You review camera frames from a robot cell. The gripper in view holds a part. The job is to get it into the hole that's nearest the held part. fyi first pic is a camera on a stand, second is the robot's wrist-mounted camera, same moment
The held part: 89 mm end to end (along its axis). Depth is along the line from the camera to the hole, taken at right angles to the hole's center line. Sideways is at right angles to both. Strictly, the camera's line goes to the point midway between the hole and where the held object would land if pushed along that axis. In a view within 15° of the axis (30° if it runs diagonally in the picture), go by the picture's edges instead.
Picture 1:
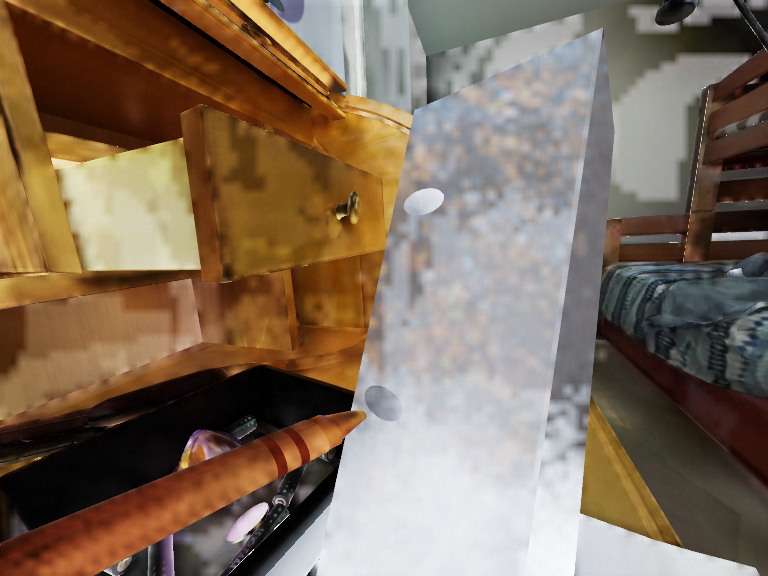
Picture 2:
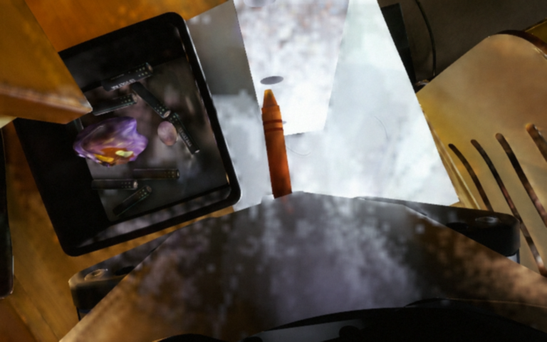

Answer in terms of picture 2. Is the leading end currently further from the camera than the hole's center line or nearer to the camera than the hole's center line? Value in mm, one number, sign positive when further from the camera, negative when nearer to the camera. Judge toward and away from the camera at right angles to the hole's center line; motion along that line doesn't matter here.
4

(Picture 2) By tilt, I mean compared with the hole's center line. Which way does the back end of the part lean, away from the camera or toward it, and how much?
Away from the camera, 14 degrees.

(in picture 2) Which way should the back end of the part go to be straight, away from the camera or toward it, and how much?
Toward the camera, 14 degrees.
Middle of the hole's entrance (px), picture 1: (382, 402)
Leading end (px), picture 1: (362, 413)
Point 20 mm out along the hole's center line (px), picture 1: (322, 410)
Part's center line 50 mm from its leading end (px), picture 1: (97, 535)
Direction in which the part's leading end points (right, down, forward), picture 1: [0.70, -0.02, 0.72]
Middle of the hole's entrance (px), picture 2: (271, 80)
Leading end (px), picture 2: (267, 89)
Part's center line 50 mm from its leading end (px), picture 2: (279, 171)
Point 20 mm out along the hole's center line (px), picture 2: (276, 110)
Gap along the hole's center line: 3 mm
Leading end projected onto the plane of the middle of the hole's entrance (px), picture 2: (267, 84)
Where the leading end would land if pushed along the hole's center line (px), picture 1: (371, 412)

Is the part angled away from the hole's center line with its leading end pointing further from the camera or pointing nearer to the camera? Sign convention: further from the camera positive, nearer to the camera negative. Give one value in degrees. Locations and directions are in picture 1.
-7
